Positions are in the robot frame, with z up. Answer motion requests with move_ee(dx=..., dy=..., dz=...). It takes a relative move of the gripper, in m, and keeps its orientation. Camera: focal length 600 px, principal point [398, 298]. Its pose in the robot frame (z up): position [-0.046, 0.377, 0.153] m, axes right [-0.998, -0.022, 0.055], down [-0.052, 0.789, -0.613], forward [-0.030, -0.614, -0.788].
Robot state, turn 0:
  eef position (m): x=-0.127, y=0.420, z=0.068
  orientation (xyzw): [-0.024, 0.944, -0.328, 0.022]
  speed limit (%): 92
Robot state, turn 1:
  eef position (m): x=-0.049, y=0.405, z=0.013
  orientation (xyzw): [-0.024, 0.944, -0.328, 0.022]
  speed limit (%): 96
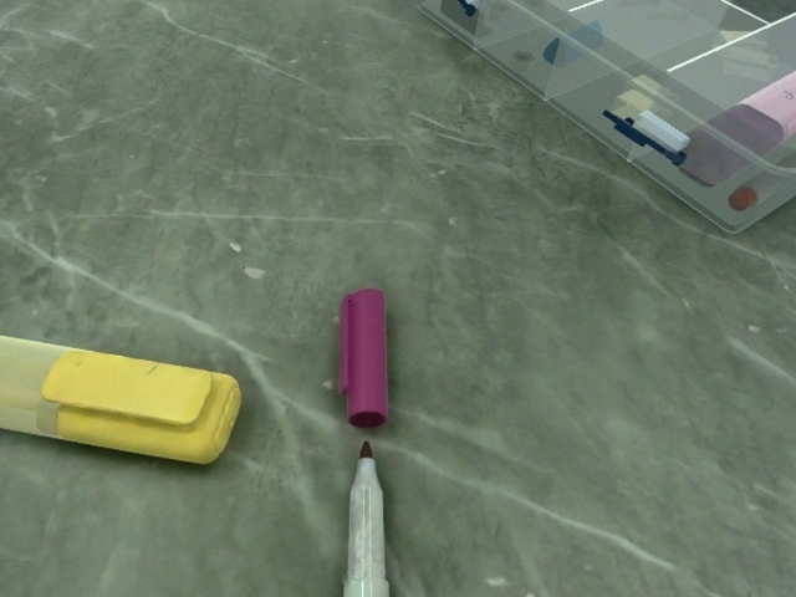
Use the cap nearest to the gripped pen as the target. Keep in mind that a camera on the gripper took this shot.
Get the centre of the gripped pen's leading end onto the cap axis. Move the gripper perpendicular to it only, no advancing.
move_ee(dx=0.000, dy=0.000, dz=0.002)
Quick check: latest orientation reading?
[-0.024, 0.944, -0.328, 0.022]
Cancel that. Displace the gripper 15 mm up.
move_ee(dx=0.000, dy=0.000, dz=0.015)
